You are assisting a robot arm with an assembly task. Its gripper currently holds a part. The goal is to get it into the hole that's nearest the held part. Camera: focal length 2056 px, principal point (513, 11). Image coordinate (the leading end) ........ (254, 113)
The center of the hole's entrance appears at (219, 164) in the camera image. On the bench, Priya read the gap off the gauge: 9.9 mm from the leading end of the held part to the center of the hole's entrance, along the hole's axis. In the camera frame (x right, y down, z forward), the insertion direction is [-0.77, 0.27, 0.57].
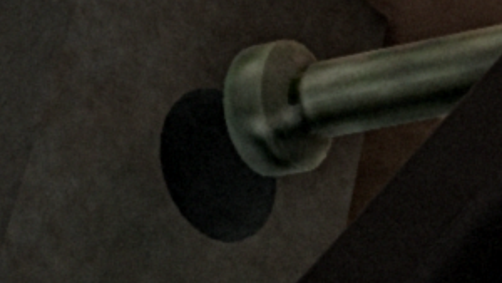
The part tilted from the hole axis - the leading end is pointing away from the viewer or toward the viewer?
toward
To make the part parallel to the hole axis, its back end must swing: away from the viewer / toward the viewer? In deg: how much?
toward, 9°
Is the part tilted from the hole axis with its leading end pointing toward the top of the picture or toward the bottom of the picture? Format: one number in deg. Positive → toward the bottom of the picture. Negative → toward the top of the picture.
-7
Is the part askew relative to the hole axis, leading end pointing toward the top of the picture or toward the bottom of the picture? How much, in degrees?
up, 7°
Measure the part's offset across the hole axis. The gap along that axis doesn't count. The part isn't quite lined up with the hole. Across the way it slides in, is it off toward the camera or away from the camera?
toward
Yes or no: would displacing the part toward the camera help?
No
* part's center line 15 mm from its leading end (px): (423, 80)
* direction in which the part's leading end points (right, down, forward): [-0.88, 0.18, 0.43]
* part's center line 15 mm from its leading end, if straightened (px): (398, 62)
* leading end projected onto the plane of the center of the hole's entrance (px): (166, 143)
